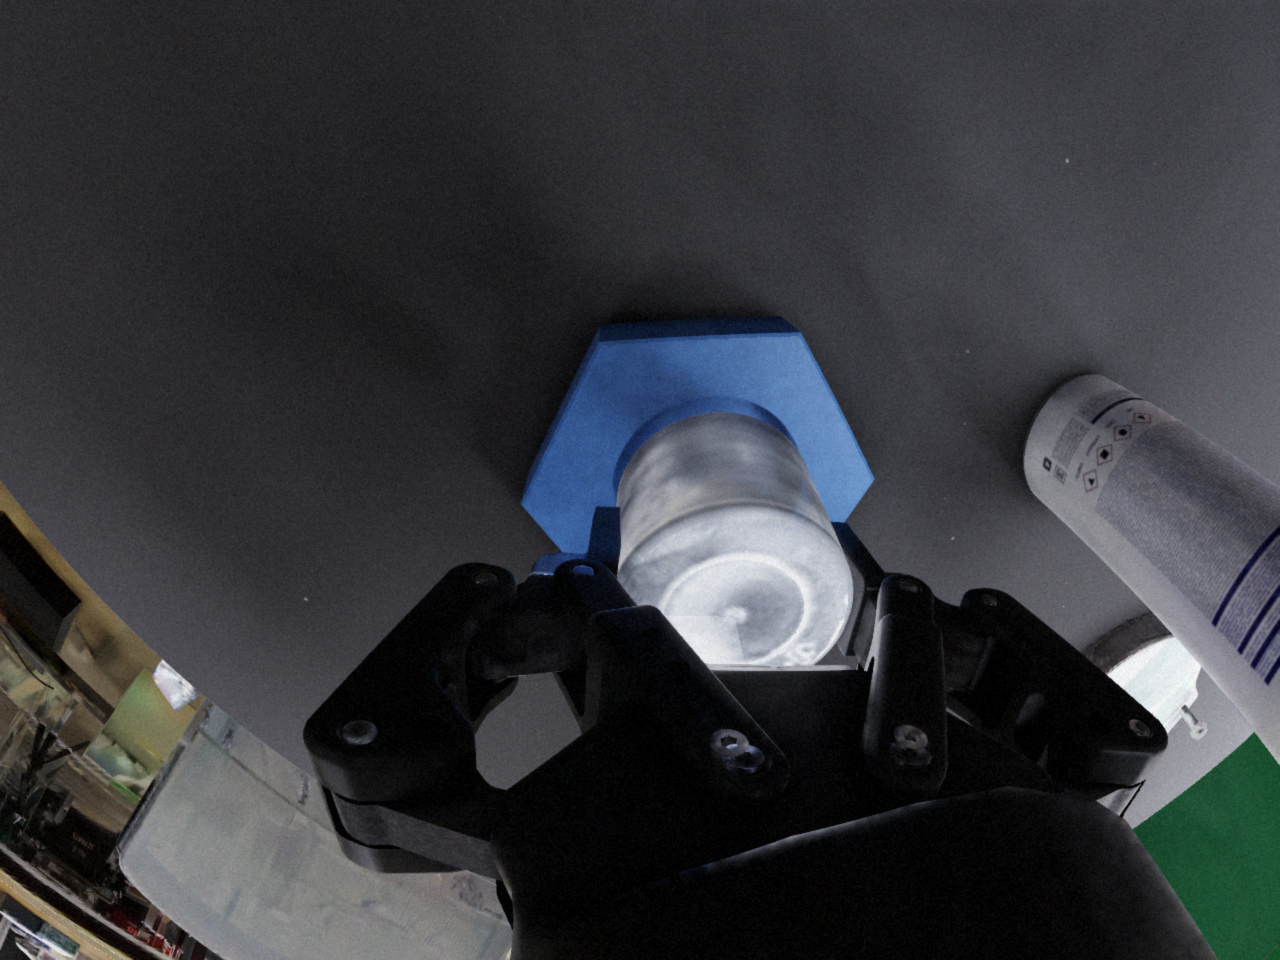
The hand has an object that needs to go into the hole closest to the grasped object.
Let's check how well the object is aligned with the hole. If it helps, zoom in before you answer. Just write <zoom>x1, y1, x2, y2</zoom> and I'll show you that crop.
<zoom>500, 360, 920, 780</zoom>
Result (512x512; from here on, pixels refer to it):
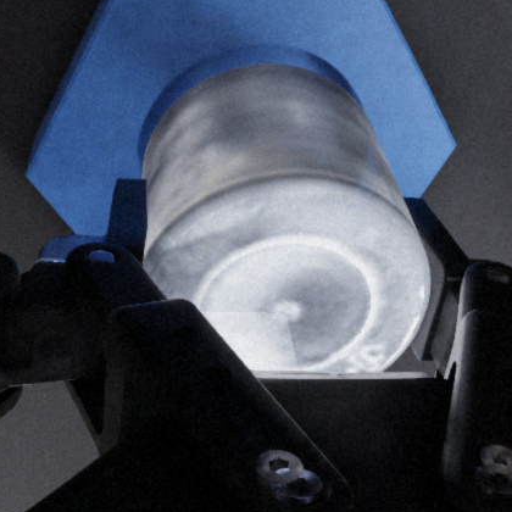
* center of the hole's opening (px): (248, 161)
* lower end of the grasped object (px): (255, 180)
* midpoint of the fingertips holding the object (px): (264, 218)
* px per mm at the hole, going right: 3.9
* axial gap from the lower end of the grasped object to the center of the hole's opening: 10 mm
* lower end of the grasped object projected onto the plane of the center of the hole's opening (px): (250, 161)
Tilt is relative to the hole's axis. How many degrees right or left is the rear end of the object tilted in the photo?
4° left.
